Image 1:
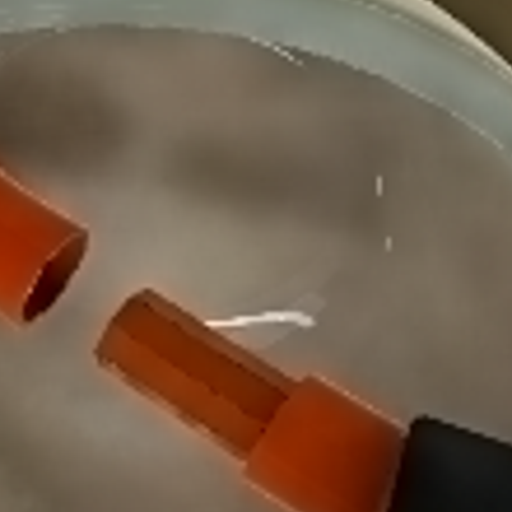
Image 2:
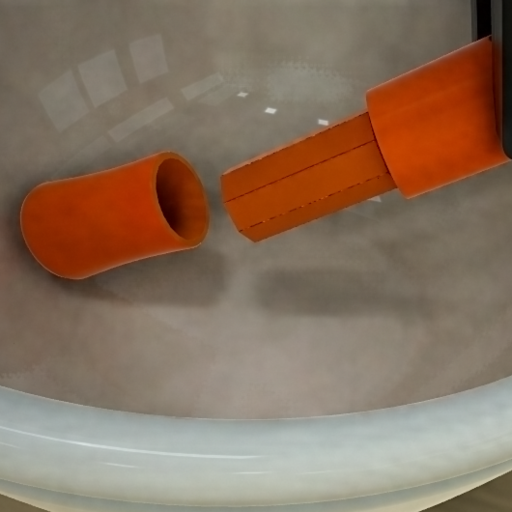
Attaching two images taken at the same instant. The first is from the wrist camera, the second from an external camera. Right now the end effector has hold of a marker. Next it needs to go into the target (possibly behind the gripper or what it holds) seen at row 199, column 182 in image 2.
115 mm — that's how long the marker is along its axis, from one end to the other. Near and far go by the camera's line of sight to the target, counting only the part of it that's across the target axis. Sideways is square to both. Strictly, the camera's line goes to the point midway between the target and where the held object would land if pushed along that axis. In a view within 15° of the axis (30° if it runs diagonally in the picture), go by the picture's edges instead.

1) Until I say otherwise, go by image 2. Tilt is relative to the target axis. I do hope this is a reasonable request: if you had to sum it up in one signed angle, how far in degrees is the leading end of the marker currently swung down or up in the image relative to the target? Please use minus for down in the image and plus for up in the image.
-7°
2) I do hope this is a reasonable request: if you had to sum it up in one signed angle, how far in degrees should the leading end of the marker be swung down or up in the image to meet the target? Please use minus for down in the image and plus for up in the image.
+7°
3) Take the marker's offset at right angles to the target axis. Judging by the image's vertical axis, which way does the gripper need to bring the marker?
Up
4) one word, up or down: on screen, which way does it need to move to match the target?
up
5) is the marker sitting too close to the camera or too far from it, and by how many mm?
too close to the camera, 1 mm
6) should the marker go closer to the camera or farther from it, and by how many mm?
farther from the camera, 1 mm
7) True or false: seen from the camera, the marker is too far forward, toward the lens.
True
